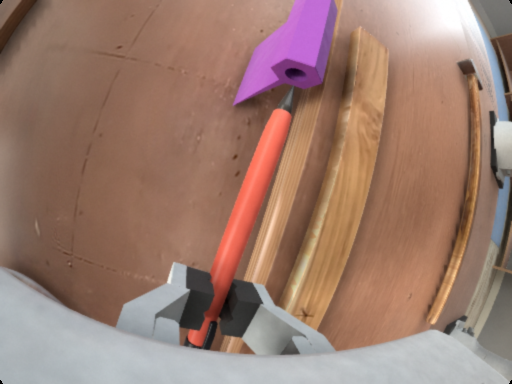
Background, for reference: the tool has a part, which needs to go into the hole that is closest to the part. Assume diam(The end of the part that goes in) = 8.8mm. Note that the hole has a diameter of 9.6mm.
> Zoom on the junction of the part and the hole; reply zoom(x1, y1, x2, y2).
zoom(230, 50, 360, 180)
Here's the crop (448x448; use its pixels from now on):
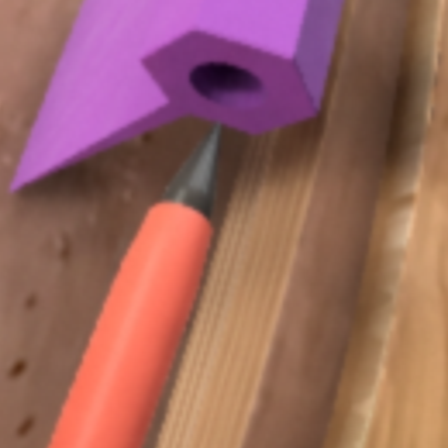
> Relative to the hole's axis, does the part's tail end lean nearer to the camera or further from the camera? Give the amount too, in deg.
nearer, 2°
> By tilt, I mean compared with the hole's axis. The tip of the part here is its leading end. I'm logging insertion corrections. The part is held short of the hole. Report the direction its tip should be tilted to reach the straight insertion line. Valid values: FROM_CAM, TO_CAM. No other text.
TO_CAM
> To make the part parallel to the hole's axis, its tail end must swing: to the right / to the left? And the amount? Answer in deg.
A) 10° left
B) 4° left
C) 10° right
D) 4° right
D
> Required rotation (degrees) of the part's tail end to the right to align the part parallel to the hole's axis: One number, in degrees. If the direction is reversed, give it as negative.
4
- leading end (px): x=218, y=123
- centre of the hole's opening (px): x=228, y=86
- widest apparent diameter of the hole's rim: 81 px
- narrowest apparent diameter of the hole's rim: 41 px
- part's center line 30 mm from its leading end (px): x=132, y=349
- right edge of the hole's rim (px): x=267, y=98
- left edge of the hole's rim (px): x=188, y=75
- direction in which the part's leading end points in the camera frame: [0.35, -0.94, 0.04]
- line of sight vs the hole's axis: 57°
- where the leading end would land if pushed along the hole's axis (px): x=229, y=88
